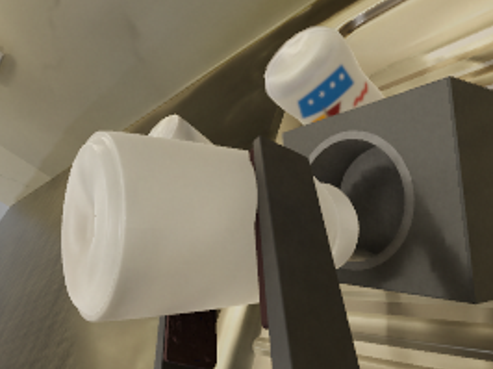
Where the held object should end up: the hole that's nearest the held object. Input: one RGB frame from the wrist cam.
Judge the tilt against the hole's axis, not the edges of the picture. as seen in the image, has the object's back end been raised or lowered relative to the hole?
it's been raised.
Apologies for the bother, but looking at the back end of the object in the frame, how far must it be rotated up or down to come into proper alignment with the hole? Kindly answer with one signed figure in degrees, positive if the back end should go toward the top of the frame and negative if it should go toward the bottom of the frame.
-2°
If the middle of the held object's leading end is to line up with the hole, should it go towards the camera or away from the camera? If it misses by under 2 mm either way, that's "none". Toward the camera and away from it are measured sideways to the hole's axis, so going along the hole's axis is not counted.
none
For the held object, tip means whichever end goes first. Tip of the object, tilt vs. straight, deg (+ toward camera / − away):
-4°
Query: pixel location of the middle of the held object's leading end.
[320, 226]
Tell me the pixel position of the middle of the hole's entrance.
[345, 199]
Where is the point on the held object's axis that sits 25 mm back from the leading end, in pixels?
[278, 226]
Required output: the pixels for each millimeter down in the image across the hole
2.2
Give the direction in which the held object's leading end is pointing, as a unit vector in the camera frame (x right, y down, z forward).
[0.84, 0.08, 0.54]
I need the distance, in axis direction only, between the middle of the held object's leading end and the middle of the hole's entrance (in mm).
16.9
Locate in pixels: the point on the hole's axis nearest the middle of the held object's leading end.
[318, 198]
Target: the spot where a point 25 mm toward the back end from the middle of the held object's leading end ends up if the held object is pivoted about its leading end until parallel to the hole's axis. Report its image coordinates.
[275, 227]
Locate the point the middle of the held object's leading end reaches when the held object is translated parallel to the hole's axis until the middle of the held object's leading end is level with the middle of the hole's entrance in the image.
[347, 226]
